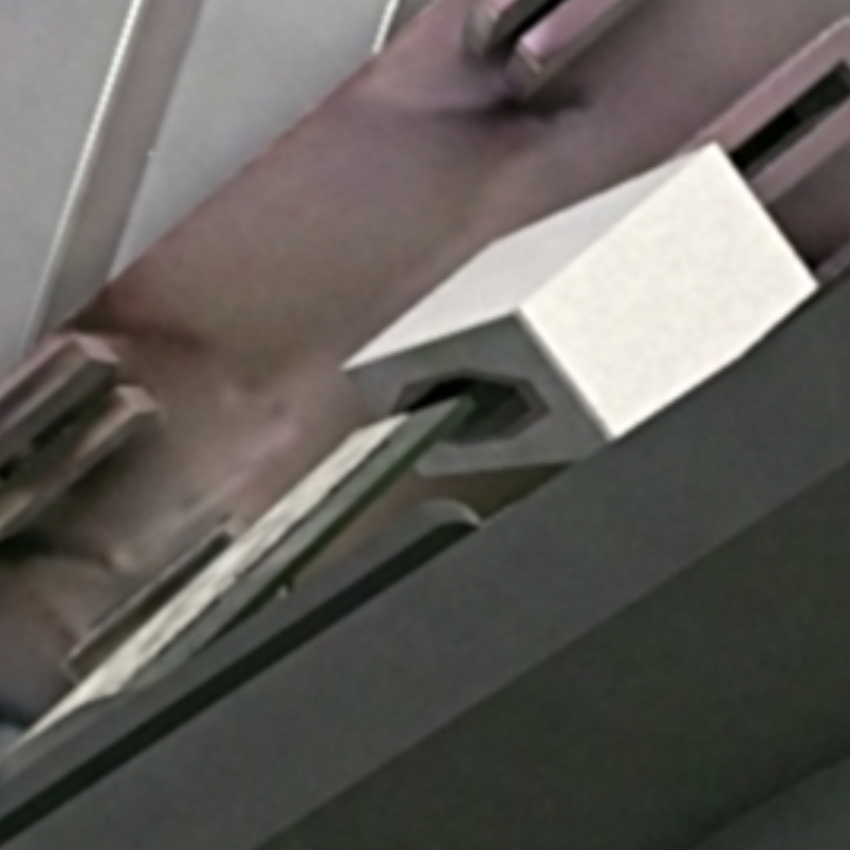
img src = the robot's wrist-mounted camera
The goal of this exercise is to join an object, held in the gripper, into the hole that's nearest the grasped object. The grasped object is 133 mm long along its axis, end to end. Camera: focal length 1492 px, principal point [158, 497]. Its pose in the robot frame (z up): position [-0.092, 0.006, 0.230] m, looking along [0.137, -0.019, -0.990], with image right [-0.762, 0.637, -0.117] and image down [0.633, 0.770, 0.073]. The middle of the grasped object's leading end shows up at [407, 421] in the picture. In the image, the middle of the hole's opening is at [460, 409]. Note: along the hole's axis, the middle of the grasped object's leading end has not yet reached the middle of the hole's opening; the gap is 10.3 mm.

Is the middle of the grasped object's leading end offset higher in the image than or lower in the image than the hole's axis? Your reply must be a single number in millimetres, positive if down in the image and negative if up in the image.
-3.1
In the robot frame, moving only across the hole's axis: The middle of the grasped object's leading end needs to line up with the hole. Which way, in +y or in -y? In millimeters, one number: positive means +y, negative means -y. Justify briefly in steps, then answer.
Move down in the image ≈ 3.1 mm, along [-0.02, 1.00, 0.06]
Move away from the camera ≈ 11.1 mm, along [0.31, 0.06, -0.95]
y: 3.1 × 1.0 + 11.1 × 0.06 = 3.8 mm
=> 3.8
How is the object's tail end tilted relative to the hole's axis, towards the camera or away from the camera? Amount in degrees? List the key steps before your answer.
Leading end at [407, 421]
30 mm back along its center line: [234, 583]
If it were straight, that would be at [221, 578]
The difference has a component of 5.0 px towards the camera
At about 1.51 px/mm, that's 5.0 / 1.51 = 3.3 mm
Its tail end leans asin(3.3 / 30) = 6° that way, so its leading end points away from the camera
=> towards, 6 degrees
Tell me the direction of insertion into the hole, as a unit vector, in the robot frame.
[-0.95, 0.00, -0.31]
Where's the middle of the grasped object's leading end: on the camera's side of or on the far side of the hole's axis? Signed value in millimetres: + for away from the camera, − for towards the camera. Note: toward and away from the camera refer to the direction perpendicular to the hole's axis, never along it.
-11.1
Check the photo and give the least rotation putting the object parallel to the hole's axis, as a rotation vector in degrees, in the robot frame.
[1, 7, -2]
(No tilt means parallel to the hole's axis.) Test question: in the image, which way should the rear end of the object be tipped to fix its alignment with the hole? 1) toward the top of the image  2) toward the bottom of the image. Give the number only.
1
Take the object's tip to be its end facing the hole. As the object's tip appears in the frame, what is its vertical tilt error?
Tip tilted up
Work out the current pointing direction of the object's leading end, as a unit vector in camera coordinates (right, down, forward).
[0.71, -0.64, 0.29]
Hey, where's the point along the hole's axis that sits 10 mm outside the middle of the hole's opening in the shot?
[403, 457]
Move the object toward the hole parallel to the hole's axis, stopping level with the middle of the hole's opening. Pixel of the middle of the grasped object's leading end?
[469, 369]
